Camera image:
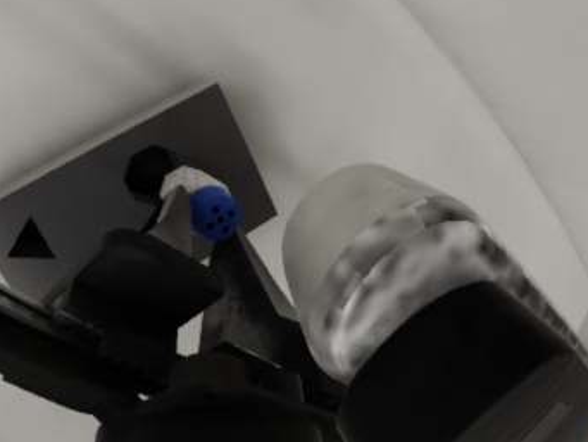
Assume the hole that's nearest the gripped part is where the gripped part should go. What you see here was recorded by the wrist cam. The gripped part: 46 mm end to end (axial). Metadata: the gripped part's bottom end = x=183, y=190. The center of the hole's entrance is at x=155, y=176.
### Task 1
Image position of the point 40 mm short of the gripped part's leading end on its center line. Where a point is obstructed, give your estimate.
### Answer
x=214, y=215
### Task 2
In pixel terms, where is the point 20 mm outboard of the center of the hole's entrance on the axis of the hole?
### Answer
x=164, y=184
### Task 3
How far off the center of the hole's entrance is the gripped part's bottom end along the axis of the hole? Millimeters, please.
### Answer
Hard to tell from this far: probably 2 to 24 mm. A closer look would help.
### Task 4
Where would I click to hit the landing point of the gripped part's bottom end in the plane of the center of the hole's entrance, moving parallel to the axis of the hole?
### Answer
x=179, y=186
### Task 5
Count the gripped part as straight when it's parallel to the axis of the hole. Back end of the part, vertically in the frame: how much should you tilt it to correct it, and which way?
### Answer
2°, up
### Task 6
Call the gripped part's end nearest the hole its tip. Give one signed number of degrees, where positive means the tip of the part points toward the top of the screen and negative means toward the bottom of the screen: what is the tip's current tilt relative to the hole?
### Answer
2
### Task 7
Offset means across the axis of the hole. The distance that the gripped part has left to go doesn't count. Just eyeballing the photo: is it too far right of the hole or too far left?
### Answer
It's too far right.
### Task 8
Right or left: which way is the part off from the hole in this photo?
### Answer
It's off to the right.
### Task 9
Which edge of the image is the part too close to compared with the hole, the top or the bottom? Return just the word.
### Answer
bottom
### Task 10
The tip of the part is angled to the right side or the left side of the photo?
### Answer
It is angled to the left side.
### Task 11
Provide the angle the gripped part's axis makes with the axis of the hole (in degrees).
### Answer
3°
